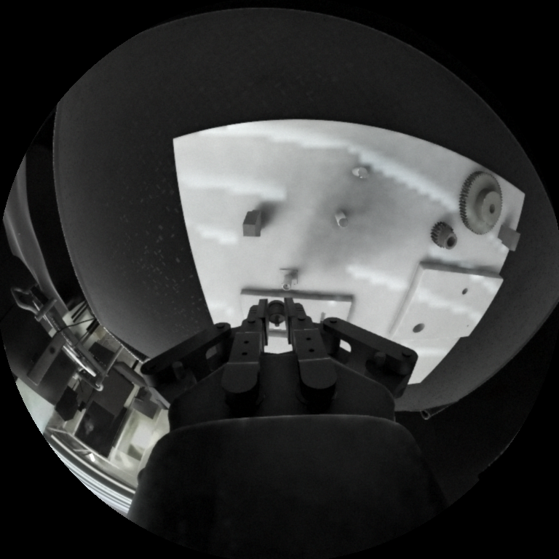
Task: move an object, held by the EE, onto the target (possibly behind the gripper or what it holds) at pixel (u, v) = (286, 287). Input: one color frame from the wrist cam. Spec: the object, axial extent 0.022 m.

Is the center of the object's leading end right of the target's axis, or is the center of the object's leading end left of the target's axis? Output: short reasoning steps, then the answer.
Leading end at (276, 305), target at (286, 287)
Gap along the axis ≈ 20.1 mm
Pushed straight on, it lands at (279, 291)
Its miss has a component of 5.8 px left
Scale that way ≈ 1.09 px/mm
Offset = 5.8 / 1.09 = 5.3 mm
=> Left

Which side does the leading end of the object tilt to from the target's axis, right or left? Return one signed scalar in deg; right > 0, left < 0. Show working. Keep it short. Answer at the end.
Leading end at (276, 305)
20 mm back along its center line: (277, 323)
If it were straight, that would be at (272, 323)
The difference has a component of 4.7 px right
At about 1.3 px/mm, that's 4.7 / 1.3 = 3.6 mm
Its tail end leans asin(3.6 / 20) = 10° that way, so its leading end points left
=> -10

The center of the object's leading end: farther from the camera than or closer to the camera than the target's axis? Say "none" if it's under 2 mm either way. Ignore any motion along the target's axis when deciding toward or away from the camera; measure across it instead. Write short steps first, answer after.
Leading end at (276, 305), target at (286, 287)
Gap along the axis ≈ 20.1 mm
Pushed straight on, it lands at (279, 291)
Its miss has a component of 5.5 px farther from the camera
Scale that way ≈ 0.86 px/mm
Offset = 5.5 / 0.86 = 6.4 mm
=> Farther

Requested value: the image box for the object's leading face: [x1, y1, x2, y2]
[267, 299, 285, 312]

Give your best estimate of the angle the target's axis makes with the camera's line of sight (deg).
38

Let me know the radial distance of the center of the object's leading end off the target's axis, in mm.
8.3

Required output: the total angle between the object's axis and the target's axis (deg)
10
